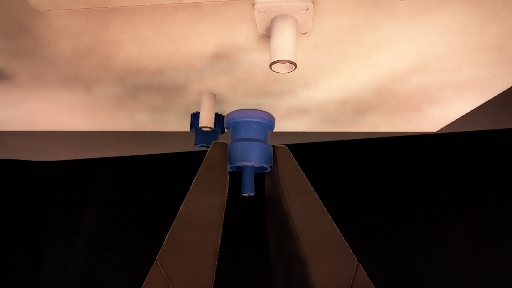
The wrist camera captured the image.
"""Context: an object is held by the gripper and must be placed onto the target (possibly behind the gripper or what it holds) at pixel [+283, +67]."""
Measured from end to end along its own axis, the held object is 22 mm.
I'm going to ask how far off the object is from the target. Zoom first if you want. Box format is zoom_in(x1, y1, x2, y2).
zoom_in(130, 0, 340, 210)
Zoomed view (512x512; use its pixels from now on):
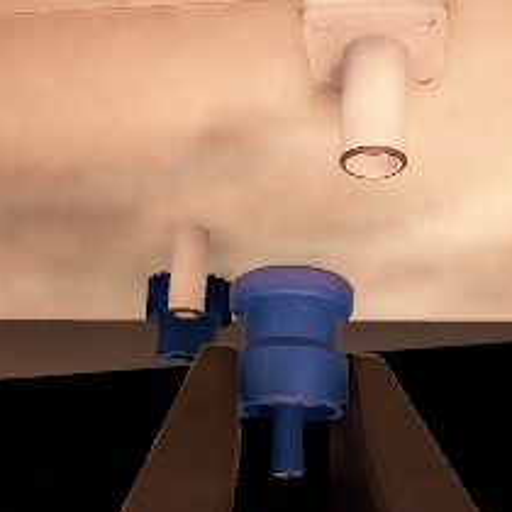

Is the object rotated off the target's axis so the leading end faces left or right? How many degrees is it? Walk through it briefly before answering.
Leading end at (292, 287)
20 mm back along its center line: (287, 458)
If it were straight, that would be at (285, 459)
The difference has a component of 2.5 px right
At about 9.06 px/mm, that's 2.5 / 9.06 = 0.3 mm
Its rear end leans asin(0.3 / 20) = 1° that way, so its leading end points left
Final answer: Left, 1°

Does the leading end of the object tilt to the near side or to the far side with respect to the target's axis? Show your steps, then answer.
If it were straight, the object would be seen about 73° from end-on
It's seen about 69° from end-on
Its rear end leans 73 - 69 = 4° to the near side, so its leading end points to the far side
Final answer: Far side

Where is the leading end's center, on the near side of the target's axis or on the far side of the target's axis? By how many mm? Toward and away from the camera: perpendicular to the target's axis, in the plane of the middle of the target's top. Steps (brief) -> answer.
Leading end at (292, 287), target at (373, 165)
Gap along the axis ≈ 16.7 mm
Pushed straight on, it lands at (298, 155)
Its miss has a component of 8.3 px to the near side
Scale that way ≈ 3.74 px/mm
Offset = 8.3 / 3.74 = 2.2 mm
Final answer: Near side, 2.2 mm
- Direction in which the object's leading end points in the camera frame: [0.02, -0.96, 0.27]
